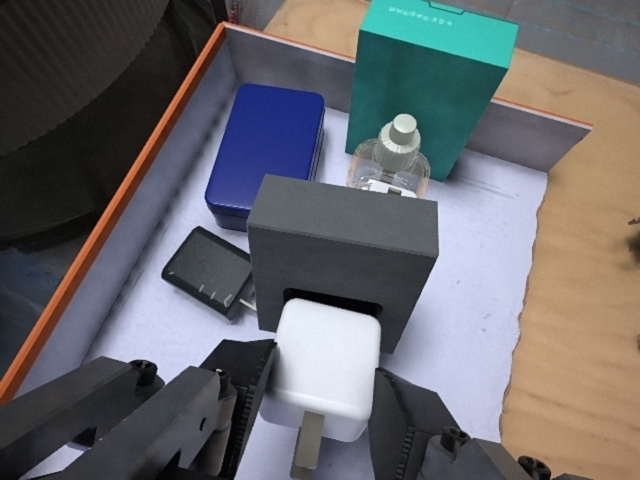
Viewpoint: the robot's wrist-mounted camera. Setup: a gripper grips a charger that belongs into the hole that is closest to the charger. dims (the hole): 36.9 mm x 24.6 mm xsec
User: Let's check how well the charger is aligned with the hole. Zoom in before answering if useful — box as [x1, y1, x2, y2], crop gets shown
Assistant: [150, 140, 490, 480]
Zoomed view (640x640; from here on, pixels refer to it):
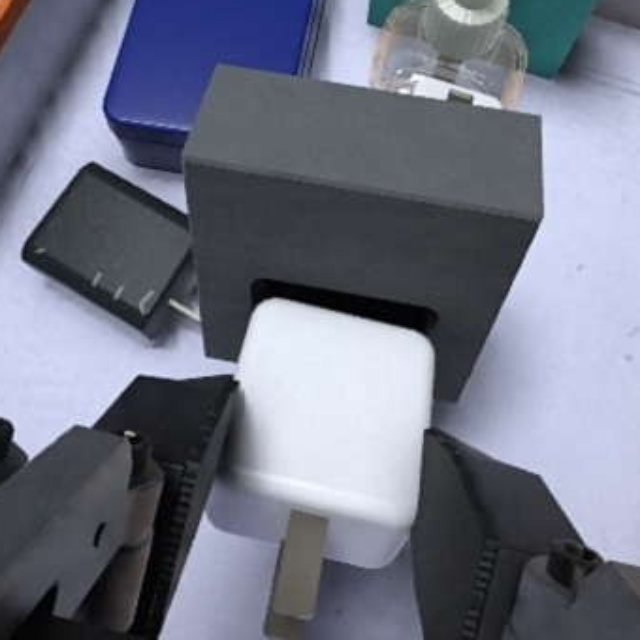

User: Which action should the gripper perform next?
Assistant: Tilt the charger's back end 6.2° farther from the camera, pivoting on its leading end. Twist it 4.9° counterclockwise, as seen from its back end. Then guide it straight in.

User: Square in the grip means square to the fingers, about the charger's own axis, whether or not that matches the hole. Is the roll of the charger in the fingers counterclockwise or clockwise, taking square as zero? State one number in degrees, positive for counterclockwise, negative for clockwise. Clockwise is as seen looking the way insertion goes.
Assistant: 0.4

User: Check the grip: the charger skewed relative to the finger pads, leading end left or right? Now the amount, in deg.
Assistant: left, 0.1°

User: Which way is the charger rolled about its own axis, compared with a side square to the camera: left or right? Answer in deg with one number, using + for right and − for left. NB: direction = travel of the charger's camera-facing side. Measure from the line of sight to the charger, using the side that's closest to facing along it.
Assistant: 4.2

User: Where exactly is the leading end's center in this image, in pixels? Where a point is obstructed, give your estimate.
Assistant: (339, 340)

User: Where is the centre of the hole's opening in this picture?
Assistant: (340, 325)

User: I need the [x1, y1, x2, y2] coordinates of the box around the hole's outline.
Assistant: [250, 275, 442, 369]

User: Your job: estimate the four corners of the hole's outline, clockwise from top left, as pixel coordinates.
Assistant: (250, 275), (442, 309), (421, 369), (251, 338)

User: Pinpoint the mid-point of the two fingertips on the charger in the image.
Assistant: (324, 414)

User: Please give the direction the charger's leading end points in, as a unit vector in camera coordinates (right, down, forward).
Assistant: [0.17, -0.67, 0.72]

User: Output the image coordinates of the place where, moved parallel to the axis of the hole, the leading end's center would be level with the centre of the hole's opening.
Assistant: (341, 325)

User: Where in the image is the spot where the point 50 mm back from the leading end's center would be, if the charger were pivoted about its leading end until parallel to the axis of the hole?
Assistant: (290, 620)
